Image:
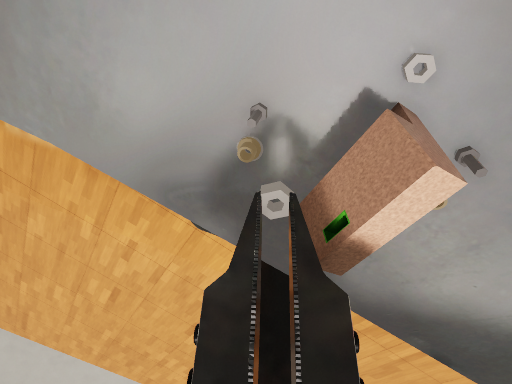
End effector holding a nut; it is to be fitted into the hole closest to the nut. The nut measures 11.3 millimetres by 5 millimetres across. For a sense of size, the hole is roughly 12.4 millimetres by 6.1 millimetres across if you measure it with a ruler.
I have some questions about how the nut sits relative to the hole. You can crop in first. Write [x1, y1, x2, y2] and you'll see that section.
[220, 140, 370, 290]
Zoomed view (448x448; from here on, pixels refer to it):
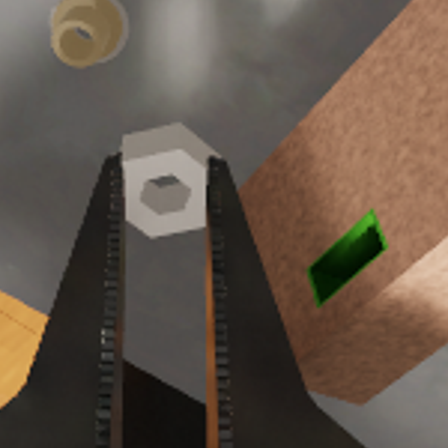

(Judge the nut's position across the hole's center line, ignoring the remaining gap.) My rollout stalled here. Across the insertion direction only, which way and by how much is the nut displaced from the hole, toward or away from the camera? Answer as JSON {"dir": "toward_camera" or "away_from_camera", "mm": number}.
{"dir": "toward_camera", "mm": 3.2}

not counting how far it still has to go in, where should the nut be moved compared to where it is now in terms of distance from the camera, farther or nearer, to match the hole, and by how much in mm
farther, 3.2 mm

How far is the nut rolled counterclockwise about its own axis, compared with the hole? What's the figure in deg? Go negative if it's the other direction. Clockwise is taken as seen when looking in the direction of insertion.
2

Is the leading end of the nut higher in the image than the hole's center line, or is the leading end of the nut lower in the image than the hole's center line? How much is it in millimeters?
Lower, 0.6 mm

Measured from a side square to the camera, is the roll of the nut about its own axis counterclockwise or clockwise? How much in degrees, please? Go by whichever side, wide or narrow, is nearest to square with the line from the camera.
Clockwise, 29 degrees

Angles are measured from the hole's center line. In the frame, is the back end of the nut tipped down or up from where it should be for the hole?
up
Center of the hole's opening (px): (344, 259)
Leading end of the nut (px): (205, 212)
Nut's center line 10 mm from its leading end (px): (142, 163)
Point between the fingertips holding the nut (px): (165, 148)
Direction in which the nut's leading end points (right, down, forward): [0.74, 0.57, 0.36]
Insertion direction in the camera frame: [0.87, 0.33, 0.37]
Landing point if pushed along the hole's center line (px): (358, 269)
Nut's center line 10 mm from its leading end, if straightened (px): (131, 184)
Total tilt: 15 degrees
